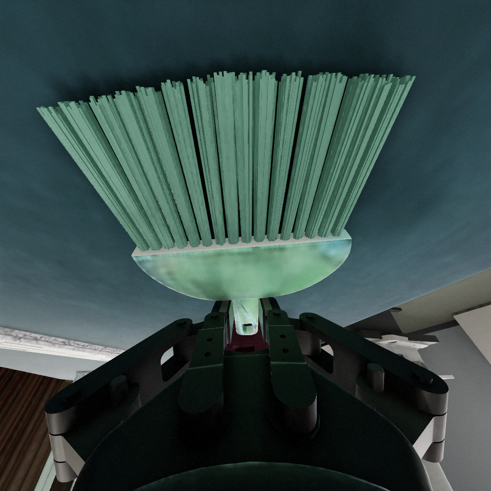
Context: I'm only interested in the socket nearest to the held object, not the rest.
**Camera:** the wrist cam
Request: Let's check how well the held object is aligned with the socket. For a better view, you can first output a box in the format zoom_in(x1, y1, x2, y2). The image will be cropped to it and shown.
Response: zoom_in(190, 280, 300, 390)
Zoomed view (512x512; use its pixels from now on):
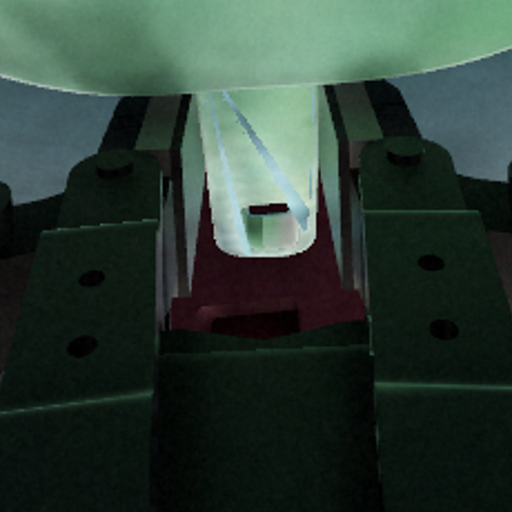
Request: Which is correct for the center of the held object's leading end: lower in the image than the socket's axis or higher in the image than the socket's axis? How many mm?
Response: Higher, 12.3 mm
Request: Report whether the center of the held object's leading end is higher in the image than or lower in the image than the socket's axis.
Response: Higher
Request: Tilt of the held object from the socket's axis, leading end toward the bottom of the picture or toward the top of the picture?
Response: Down
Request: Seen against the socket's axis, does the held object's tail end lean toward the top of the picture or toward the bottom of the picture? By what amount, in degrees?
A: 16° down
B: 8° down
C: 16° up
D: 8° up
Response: D
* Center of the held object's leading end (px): (267, 238)
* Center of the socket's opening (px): (247, 332)
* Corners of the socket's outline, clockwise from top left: (196, 307), (297, 296), (301, 360), (196, 369)
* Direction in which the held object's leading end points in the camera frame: [0.03, 0.74, 0.67]
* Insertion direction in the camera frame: [0.22, 0.63, 0.75]
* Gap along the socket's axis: 35.5 mm
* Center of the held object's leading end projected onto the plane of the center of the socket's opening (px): (295, 275)
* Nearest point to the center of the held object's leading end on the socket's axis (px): (211, 303)
